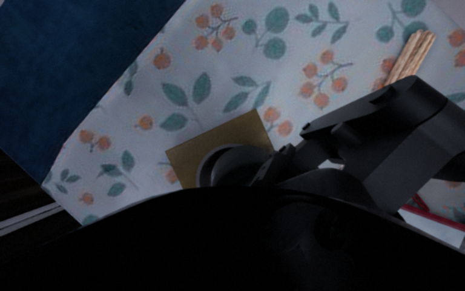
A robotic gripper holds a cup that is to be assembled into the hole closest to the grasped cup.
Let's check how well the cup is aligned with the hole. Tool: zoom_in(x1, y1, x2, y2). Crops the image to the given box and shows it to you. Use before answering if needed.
zoom_in(180, 50, 350, 220)
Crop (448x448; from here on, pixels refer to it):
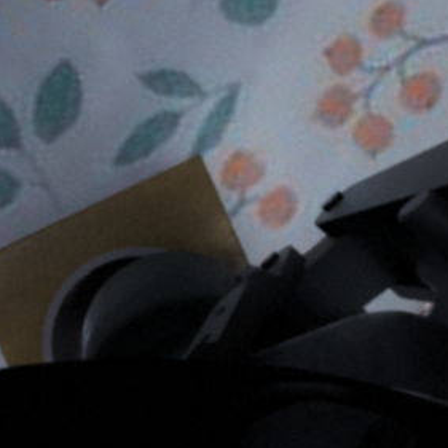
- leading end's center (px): [175, 342]
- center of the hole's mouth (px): [141, 346]
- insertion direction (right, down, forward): [0.06, -0.07, 1.00]
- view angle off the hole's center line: 18°
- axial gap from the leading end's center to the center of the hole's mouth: 5.3 mm
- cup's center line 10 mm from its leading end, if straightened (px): [176, 350]
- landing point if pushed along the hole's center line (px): [175, 339]
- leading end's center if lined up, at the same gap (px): [140, 350]
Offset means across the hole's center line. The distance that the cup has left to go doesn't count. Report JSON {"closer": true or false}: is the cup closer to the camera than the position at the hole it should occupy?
{"closer": true}
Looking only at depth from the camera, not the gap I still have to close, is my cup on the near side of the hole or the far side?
It's on the near side.
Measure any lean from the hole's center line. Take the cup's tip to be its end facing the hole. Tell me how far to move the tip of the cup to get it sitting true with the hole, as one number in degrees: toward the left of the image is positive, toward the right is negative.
-5°
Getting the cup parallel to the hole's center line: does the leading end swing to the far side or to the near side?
far side
